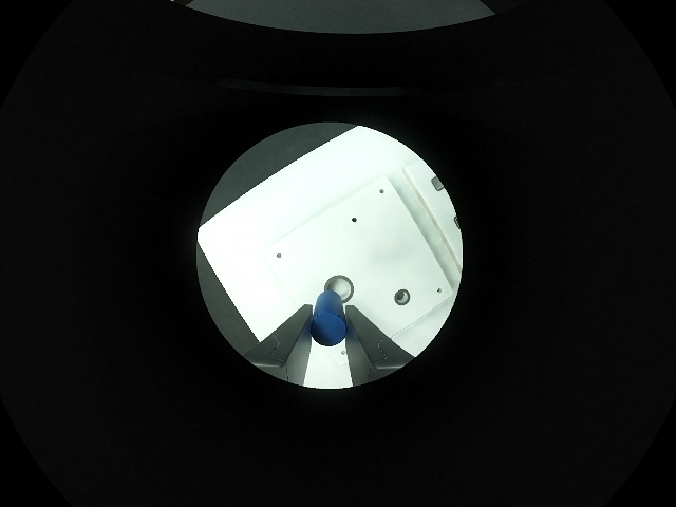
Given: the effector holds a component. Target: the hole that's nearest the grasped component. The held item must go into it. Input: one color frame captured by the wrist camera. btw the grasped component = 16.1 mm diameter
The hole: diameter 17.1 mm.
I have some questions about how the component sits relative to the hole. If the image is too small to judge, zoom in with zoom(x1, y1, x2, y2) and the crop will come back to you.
zoom(270, 250, 380, 360)
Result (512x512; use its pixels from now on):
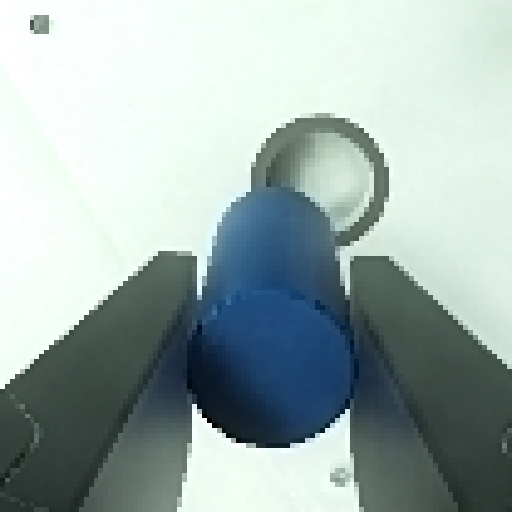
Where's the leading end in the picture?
(274, 245)
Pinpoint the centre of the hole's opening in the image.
(319, 184)
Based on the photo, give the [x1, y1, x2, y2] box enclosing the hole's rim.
[266, 131, 373, 236]
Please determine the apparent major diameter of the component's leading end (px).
121 px
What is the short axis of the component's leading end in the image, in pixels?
116 px
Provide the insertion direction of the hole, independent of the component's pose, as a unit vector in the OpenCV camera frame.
[-0.02, -0.04, 1.00]
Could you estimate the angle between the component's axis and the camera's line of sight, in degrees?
14.1 degrees
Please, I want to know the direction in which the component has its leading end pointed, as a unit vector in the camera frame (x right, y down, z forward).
[-0.03, -0.05, 1.00]
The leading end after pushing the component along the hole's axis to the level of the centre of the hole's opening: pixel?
(276, 198)
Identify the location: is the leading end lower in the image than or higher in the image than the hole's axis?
Lower
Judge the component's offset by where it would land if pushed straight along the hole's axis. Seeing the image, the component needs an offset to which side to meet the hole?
The right
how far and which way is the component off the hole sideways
6.9 mm left
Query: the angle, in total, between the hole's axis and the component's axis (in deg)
0.5 degrees
